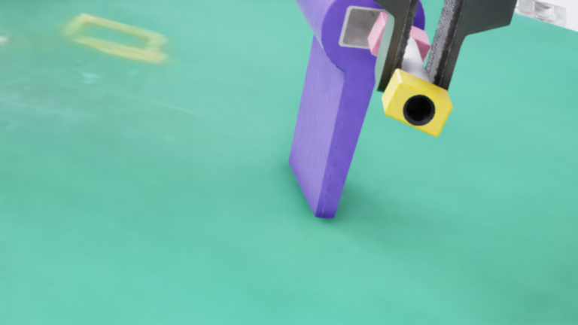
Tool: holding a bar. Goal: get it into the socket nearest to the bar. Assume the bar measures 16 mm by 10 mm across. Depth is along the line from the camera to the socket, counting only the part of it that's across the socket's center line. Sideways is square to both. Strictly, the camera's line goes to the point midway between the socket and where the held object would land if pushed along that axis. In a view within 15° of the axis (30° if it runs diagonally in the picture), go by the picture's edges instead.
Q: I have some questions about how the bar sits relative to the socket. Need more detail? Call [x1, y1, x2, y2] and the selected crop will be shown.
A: [300, 0, 490, 190]
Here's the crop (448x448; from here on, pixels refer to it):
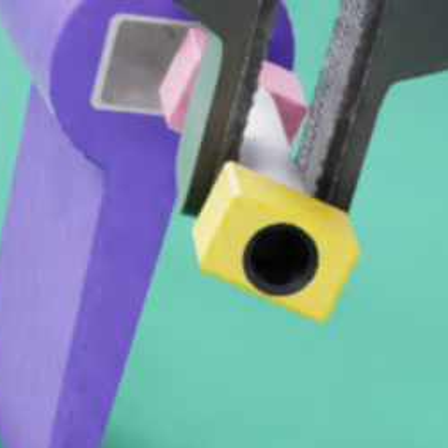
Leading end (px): [228, 83]
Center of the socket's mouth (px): [174, 68]
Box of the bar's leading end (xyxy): [156, 25, 299, 141]
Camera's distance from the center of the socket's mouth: 58.8 cm
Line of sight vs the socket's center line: 30°
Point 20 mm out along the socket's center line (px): [216, 133]
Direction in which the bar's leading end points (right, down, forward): [-0.02, -0.30, 0.95]

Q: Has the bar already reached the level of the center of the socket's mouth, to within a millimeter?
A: No
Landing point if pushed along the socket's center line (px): [211, 59]

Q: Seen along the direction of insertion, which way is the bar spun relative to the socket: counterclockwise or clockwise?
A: It's spun clockwise.

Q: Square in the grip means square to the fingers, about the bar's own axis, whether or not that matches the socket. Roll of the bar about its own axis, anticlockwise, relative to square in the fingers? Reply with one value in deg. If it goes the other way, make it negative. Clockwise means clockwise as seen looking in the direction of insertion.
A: -12

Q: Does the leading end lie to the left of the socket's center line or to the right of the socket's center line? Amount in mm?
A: Right, 4.8 mm

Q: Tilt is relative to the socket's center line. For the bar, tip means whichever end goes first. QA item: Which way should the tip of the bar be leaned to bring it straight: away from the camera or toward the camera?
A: The tip should be leaned 17° toward the camera.

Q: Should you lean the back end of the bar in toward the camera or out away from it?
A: away

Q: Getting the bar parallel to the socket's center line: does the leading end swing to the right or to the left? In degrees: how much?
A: Left, 4°

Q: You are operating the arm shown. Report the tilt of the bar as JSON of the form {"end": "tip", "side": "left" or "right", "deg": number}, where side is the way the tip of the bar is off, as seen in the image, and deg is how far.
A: {"end": "tip", "side": "right", "deg": 4}
